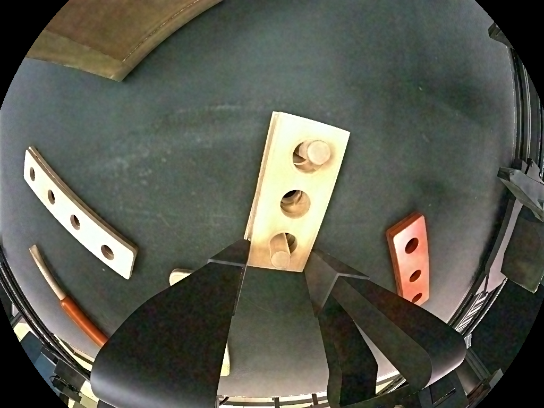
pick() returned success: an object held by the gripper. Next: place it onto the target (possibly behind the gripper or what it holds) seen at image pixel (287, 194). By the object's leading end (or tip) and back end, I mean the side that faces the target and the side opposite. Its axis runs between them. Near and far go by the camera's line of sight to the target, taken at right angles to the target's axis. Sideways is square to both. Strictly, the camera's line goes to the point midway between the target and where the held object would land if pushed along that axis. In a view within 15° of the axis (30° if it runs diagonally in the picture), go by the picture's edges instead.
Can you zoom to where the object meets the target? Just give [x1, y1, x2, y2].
[110, 10, 400, 300]
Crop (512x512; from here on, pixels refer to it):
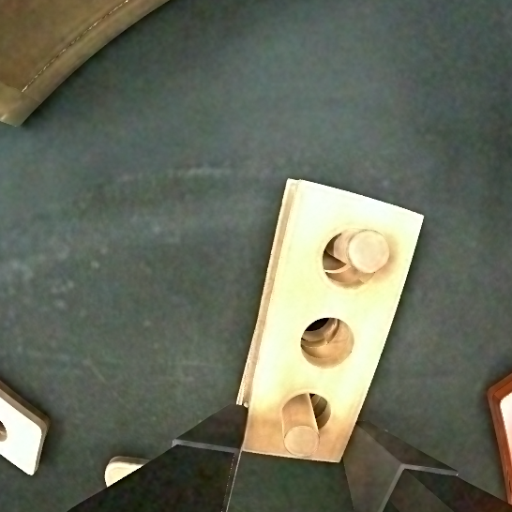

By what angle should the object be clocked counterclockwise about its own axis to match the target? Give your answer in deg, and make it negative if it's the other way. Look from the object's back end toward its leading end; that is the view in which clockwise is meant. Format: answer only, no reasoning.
0

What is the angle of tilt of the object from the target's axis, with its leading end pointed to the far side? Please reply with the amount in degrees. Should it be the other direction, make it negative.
-4

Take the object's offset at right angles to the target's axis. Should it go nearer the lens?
Yes

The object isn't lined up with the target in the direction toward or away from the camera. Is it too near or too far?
Too far

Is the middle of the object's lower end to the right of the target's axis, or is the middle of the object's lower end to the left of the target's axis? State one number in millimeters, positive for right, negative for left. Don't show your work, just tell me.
0.4

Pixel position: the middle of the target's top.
(314, 325)

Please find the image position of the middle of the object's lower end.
(321, 337)

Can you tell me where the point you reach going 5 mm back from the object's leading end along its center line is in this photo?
(325, 345)

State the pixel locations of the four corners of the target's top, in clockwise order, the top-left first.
(286, 176), (400, 207), (332, 443), (235, 430)

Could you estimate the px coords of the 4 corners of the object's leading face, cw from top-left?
(297, 180), (414, 214), (336, 451), (241, 439)

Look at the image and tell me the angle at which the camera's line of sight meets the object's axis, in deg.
25°

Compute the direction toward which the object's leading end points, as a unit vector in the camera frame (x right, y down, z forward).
[-0.07, -0.39, 0.92]

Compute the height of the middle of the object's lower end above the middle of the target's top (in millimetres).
5.0 mm

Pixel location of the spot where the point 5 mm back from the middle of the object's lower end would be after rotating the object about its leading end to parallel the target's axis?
(325, 344)

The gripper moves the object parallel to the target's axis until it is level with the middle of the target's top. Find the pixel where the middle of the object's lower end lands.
(318, 331)
